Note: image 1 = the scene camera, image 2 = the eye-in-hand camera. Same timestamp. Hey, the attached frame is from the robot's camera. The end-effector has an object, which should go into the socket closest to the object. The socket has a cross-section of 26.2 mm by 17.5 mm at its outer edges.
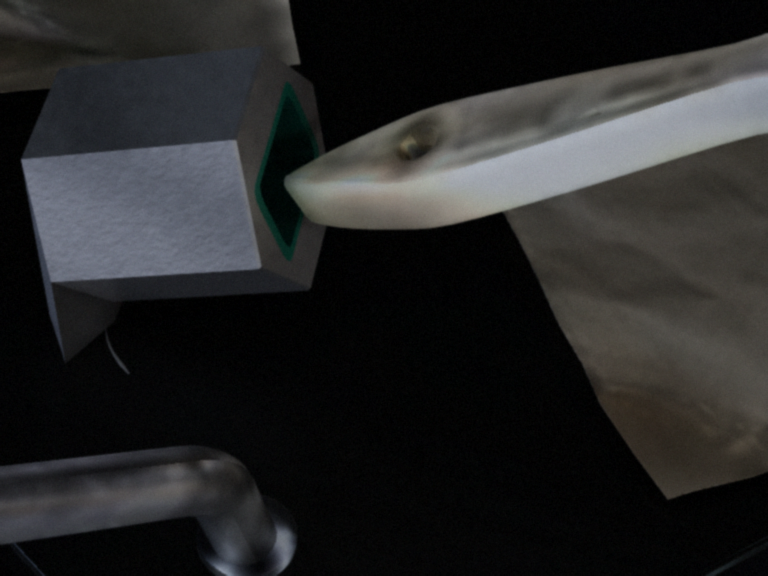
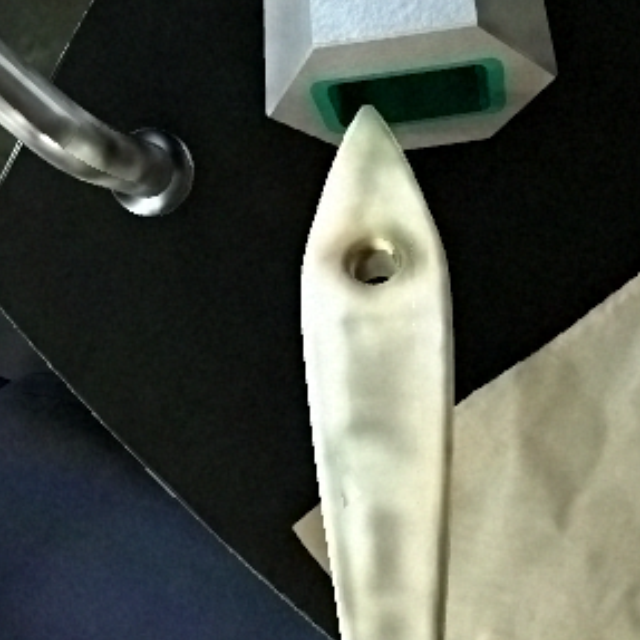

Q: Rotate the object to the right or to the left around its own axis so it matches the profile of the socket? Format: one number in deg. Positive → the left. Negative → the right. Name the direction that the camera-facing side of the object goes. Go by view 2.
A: +3.5

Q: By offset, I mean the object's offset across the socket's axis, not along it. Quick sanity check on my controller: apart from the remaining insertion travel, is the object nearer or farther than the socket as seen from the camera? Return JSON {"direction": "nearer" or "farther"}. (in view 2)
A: {"direction": "farther"}

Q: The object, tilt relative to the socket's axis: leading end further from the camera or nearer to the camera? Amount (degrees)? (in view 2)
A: 12.0° further

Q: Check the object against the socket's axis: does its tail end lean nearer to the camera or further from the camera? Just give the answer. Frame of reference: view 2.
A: Nearer

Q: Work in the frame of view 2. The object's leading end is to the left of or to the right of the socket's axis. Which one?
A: Left

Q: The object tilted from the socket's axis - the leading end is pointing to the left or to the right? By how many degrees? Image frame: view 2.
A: 0.9° right
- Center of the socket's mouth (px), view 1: (288, 171)
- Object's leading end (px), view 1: (297, 200)
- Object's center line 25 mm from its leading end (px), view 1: (412, 171)
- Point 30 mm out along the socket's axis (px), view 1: (437, 158)
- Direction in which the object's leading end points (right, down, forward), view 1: [-0.86, 0.19, 0.47]
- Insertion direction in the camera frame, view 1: [-0.94, 0.05, 0.33]
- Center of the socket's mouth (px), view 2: (411, 98)
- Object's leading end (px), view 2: (370, 123)
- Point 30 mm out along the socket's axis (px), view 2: (429, 271)
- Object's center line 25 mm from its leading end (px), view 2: (377, 254)
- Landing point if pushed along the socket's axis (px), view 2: (368, 106)
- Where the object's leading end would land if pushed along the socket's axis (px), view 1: (282, 201)
